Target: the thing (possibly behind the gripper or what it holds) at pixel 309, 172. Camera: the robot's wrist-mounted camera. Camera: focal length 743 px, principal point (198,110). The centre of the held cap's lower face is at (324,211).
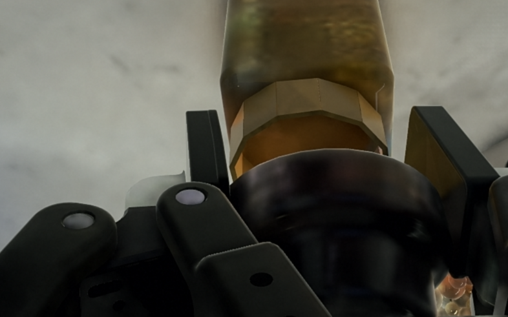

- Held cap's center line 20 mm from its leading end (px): (334,296)
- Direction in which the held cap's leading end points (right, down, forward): [0.03, -0.71, 0.70]
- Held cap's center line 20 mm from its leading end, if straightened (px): (332,288)
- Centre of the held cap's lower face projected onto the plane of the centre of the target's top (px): (317,136)

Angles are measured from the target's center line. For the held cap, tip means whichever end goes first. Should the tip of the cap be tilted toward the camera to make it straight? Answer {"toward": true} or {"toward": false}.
{"toward": false}

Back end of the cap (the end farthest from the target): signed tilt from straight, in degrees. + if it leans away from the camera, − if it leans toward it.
7°

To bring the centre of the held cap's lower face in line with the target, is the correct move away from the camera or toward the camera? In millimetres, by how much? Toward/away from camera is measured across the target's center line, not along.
Away, 11.2 mm

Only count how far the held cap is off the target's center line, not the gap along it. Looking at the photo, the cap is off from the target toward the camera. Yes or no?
Yes
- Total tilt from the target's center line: 7°
